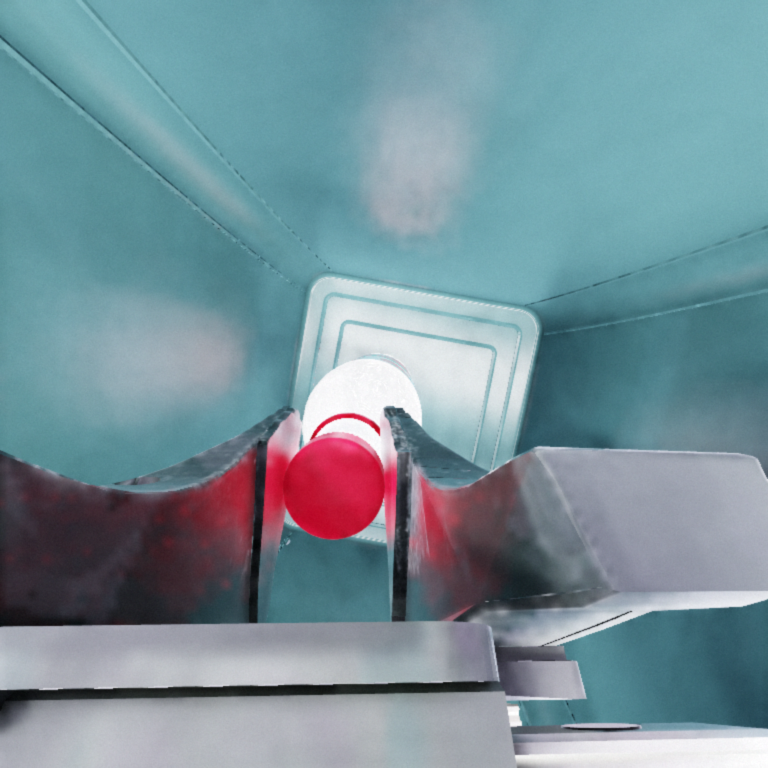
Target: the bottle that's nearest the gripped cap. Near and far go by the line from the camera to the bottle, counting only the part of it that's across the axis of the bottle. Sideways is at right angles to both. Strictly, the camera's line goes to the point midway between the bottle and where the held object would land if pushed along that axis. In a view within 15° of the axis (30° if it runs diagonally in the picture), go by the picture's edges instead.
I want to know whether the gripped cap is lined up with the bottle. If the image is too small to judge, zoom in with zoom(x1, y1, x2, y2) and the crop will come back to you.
zoom(260, 410, 400, 550)
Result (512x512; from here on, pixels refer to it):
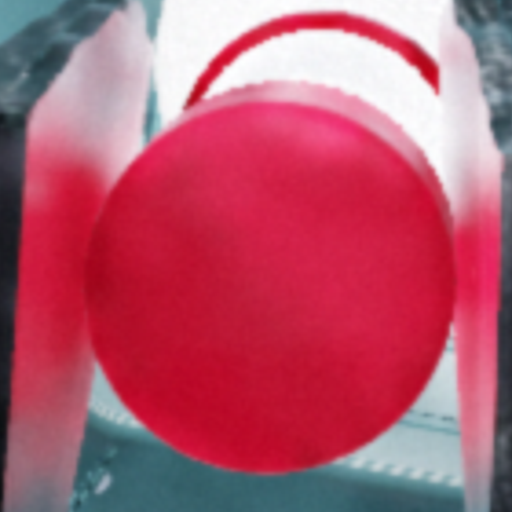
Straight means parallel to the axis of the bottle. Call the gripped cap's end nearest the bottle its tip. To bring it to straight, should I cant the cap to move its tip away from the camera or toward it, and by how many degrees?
Tip toward the camera, 7°
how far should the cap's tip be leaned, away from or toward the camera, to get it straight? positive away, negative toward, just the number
-7°
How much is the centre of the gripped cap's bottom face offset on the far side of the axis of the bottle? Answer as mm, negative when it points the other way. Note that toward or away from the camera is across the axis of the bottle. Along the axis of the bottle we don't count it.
2.7
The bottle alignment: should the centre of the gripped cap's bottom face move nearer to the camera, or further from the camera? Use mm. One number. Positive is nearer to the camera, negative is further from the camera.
2.7
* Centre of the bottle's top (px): (304, 199)
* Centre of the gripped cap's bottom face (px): (283, 251)
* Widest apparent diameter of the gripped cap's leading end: 348 px
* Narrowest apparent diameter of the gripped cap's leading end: 343 px
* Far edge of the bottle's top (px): (253, 312)
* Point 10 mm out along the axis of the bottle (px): (289, 233)
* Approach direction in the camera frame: [0.04, -0.11, 0.99]
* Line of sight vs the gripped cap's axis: 15 degrees
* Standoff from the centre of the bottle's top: 7.7 mm
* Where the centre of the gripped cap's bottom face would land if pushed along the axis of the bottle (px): (295, 224)
